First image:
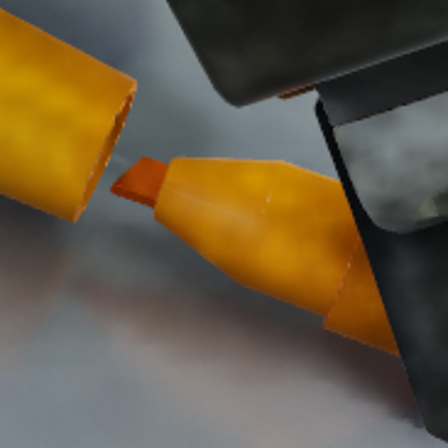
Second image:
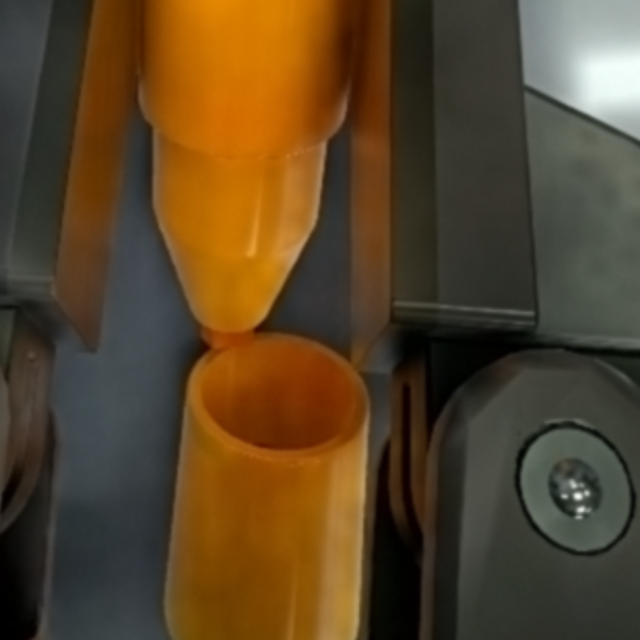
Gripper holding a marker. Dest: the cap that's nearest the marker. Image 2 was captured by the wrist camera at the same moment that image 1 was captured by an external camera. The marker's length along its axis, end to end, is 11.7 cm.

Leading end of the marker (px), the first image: (116, 175)
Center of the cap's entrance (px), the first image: (106, 152)
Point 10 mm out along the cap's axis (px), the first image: (195, 193)
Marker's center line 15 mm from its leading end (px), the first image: (249, 223)
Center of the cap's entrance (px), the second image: (277, 391)
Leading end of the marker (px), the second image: (231, 346)
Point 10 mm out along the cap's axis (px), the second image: (285, 294)
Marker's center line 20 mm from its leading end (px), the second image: (243, 161)
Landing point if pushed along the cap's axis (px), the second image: (230, 361)
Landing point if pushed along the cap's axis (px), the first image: (102, 169)

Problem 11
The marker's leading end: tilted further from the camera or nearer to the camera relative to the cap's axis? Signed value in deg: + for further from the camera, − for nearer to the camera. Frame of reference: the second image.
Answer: 5

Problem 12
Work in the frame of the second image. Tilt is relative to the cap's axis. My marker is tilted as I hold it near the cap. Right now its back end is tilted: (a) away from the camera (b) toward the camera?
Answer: b

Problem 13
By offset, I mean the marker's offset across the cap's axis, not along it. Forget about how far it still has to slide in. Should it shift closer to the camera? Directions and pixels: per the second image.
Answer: Yes

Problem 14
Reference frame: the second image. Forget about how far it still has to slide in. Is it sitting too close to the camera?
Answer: No
